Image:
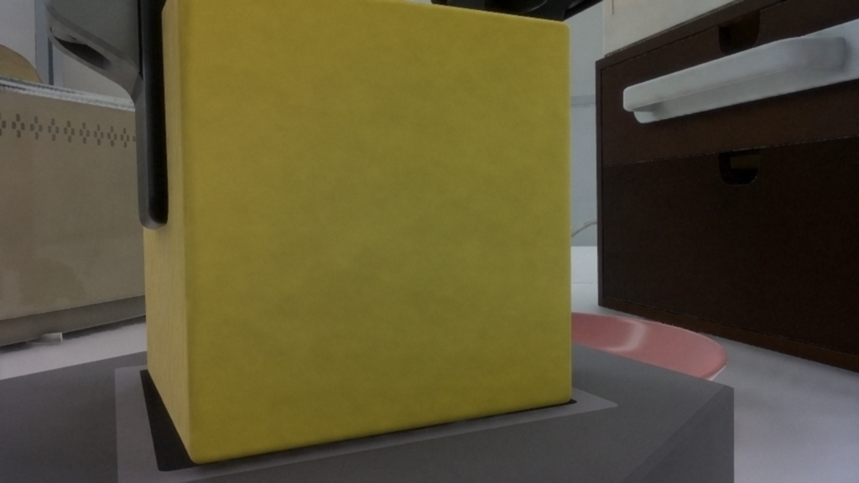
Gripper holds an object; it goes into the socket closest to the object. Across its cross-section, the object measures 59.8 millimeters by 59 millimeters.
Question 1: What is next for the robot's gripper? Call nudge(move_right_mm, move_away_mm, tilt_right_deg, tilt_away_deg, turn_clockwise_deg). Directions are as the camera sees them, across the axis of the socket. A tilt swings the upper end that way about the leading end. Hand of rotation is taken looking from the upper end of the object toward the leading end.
nudge(-1.1, 4.4, -1, 0, 2)
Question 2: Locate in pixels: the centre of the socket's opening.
x=333, y=384
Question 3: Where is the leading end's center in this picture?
x=339, y=386
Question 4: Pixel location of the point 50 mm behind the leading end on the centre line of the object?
x=334, y=109
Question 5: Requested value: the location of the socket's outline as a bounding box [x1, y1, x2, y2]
[139, 339, 580, 473]
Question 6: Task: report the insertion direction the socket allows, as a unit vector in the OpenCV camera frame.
[0.02, 1.00, 0.05]
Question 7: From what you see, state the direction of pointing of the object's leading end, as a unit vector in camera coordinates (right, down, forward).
[0.01, 1.00, 0.04]
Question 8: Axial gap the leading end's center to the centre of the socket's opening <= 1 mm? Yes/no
Yes
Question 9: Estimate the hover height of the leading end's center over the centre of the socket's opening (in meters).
0.0006 m
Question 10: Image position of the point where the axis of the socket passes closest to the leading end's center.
x=333, y=381
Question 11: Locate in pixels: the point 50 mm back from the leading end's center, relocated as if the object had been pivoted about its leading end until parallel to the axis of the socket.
x=331, y=109
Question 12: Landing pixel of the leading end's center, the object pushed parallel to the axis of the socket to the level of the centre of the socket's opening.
x=339, y=390
